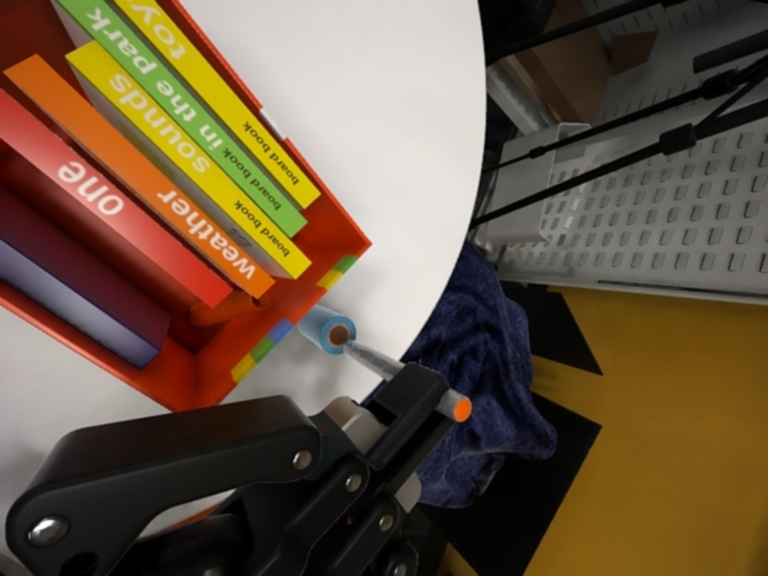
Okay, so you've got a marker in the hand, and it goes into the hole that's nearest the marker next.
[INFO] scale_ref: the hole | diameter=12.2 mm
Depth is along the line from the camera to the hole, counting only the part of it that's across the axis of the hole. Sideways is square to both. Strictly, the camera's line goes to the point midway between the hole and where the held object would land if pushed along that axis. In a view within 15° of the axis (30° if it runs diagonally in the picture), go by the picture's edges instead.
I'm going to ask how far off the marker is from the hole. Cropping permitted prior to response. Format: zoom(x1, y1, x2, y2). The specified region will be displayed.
zoom(290, 290, 390, 390)
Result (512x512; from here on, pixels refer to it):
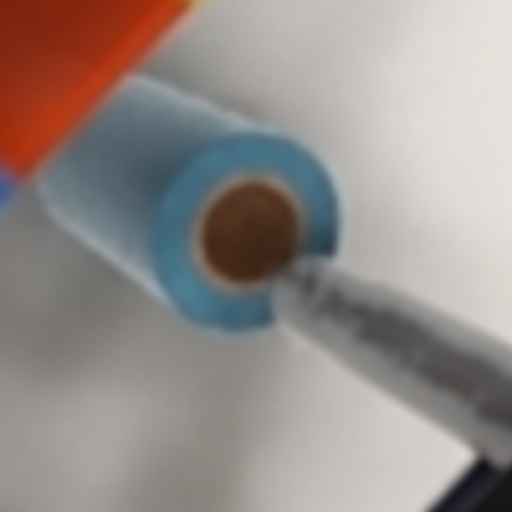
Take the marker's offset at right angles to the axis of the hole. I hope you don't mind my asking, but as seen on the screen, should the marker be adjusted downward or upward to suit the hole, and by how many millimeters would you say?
Upward, 2.8 mm
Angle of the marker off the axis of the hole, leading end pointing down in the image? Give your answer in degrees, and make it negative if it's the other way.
1
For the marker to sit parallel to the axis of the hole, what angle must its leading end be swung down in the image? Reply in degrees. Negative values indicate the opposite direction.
-1
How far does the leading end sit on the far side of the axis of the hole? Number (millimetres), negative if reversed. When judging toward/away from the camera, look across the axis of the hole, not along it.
2.5
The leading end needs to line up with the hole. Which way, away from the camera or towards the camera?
Towards
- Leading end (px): (272,274)
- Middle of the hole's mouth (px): (250,233)
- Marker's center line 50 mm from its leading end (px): (493,397)
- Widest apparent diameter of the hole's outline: 105 px
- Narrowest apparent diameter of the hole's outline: 91 px
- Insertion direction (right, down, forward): [-0.51, -0.10, 0.86]
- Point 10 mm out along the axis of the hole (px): (284,253)
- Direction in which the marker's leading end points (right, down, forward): [-0.51, -0.08, 0.86]
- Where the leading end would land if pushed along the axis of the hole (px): (253,263)
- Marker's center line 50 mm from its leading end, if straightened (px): (490,407)
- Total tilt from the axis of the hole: 1°
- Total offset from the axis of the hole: 3.7 mm
